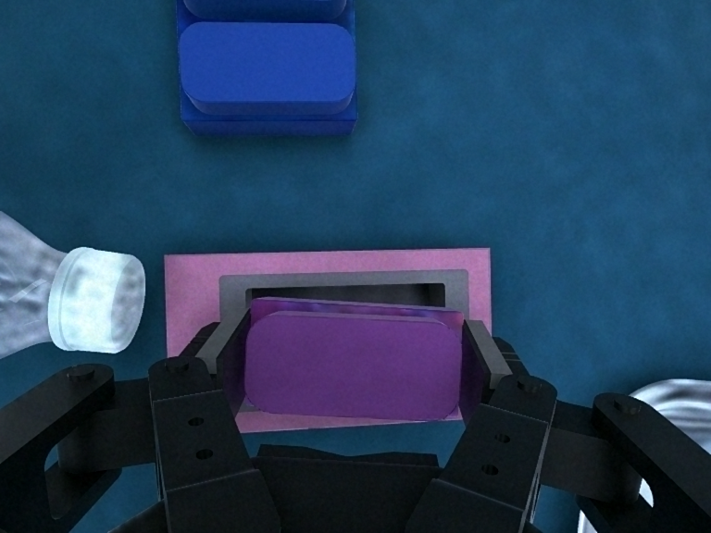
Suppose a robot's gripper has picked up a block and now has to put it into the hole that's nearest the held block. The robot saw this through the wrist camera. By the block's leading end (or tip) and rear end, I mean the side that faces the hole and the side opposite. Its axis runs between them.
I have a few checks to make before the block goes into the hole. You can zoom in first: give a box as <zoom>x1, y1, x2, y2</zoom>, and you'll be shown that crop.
<zoom>140, 150, 500, 510</zoom>
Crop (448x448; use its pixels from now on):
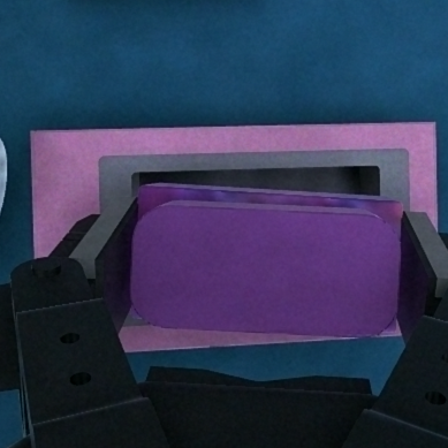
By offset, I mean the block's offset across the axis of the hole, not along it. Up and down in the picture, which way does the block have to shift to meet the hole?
Up
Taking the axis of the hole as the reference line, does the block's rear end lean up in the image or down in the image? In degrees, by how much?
2° up
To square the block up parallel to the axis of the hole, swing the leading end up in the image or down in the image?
up
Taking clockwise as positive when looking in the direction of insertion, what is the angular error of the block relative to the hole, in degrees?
5°
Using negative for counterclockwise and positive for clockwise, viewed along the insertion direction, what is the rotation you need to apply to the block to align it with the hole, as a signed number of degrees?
-5°
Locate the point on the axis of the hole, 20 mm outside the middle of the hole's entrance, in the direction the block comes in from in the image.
(267, 249)
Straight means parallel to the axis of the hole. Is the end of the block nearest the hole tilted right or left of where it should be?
right
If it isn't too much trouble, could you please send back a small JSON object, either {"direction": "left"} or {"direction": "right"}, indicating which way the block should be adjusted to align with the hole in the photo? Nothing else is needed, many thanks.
{"direction": "left"}
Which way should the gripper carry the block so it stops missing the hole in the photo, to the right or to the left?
It should carry it to the left.
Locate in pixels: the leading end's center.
(268, 247)
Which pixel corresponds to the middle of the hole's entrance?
(259, 235)
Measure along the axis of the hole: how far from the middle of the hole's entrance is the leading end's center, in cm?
Hard to tell when looking along the axis: probably 0.00 to 1.40 cm. A side view would settle it.
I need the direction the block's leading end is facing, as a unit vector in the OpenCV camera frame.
[0.00, 0.02, 1.00]
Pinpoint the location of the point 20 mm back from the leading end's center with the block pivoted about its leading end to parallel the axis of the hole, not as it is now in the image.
(278, 263)
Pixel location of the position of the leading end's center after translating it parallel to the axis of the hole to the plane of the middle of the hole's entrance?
(266, 244)
